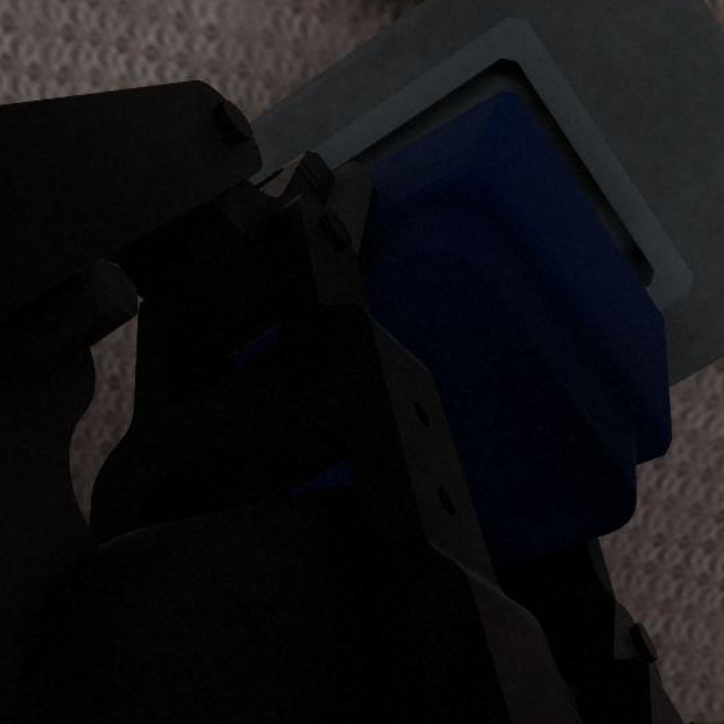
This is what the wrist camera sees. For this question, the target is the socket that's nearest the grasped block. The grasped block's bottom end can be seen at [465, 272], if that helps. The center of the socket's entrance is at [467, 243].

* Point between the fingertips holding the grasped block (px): [422, 349]
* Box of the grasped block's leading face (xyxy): [272, 82, 669, 427]
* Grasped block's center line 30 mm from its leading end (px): [435, 358]
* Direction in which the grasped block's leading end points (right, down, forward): [0.20, -0.38, 0.91]
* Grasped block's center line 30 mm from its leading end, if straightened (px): [460, 330]
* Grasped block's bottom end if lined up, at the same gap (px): [465, 267]
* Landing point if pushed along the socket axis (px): [467, 248]
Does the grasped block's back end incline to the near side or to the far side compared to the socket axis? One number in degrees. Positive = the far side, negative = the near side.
12
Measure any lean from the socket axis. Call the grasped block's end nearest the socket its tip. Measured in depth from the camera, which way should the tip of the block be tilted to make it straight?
Away from the camera
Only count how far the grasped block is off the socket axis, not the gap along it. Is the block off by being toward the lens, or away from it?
Away from the lens, 1.1 mm.
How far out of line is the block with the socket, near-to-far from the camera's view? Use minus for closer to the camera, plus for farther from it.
+1.1 mm
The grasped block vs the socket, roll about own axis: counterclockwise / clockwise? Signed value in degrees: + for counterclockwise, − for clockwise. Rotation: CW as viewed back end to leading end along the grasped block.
-1
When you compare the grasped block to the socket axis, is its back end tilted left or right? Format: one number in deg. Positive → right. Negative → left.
-8
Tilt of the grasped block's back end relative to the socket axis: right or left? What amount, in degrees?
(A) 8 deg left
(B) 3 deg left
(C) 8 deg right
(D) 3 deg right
A
